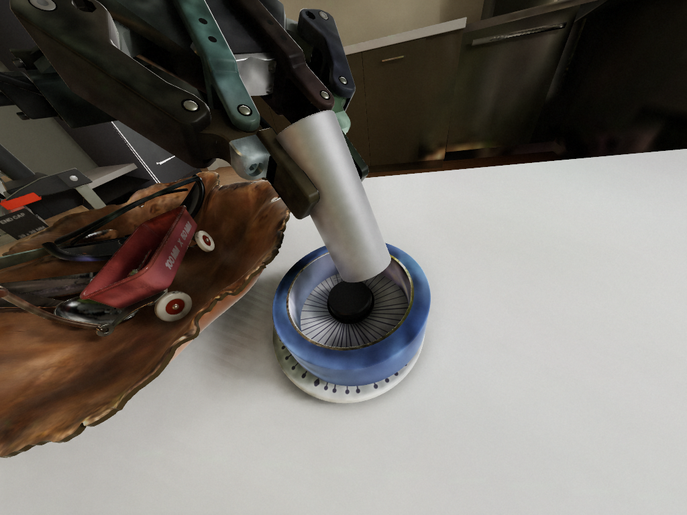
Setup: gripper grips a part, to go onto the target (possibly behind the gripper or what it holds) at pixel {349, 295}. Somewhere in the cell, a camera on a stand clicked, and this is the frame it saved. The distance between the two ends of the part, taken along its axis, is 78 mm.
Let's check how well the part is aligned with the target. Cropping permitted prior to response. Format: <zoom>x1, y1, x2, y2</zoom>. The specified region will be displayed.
<zoom>200, 50, 510, 360</zoom>
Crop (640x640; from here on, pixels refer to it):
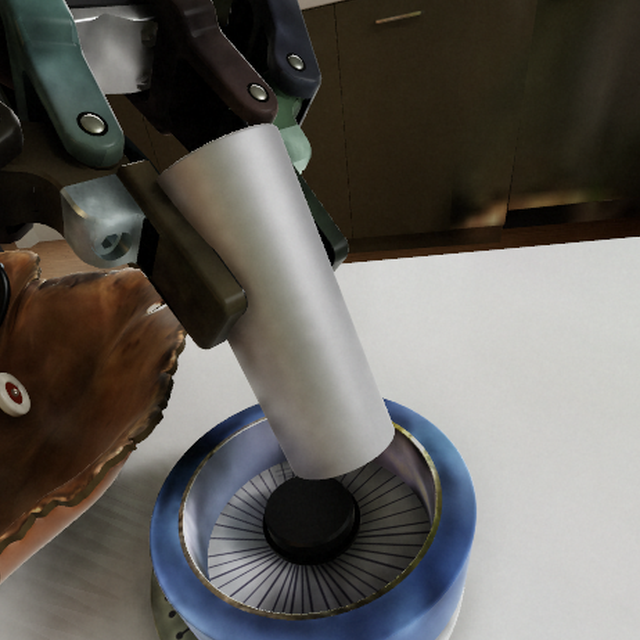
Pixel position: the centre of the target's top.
(307, 505)
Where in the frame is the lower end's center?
(341, 446)
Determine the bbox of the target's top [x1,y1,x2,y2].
[264, 471, 352, 545]
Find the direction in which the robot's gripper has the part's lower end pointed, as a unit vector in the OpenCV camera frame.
[0.40, 0.84, 0.35]
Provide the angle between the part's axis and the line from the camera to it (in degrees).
64.8°
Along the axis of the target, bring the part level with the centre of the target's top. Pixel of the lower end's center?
(349, 499)
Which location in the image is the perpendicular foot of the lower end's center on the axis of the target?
(295, 453)
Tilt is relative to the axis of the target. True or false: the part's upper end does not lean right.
true
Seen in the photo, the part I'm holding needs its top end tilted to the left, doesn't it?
No
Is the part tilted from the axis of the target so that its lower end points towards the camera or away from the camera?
towards
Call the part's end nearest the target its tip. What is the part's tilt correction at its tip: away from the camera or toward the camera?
The tip needs 20.7° away from the camera.
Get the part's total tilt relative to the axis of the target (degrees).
24.2°
